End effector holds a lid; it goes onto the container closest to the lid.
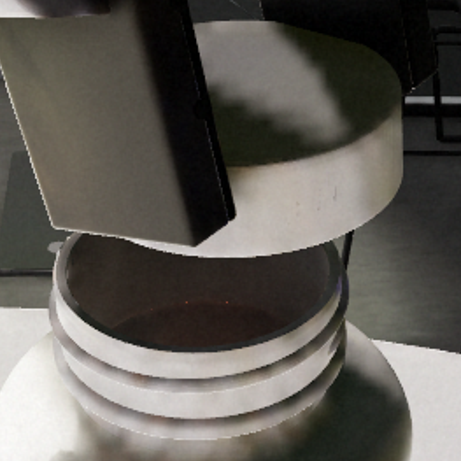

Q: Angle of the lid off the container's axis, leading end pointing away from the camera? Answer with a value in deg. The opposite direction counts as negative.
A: -3
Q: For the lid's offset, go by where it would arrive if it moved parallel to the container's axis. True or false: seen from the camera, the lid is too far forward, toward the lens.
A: False
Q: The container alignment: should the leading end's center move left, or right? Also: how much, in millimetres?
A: Left, 5.3 mm
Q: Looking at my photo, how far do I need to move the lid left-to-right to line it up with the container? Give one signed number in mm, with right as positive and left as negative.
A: -5.3 mm
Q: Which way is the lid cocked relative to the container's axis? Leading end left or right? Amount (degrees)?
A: Right, 3 deg
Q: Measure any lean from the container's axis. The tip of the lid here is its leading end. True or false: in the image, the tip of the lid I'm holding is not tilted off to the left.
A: True
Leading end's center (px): (240, 169)
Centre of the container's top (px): (198, 263)
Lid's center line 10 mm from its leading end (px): (235, 95)
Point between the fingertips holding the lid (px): (262, 152)
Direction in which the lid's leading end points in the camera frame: [-0.02, 0.82, 0.58]
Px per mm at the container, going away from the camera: 4.8
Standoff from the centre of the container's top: 9.3 mm
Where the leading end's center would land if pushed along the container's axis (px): (240, 232)
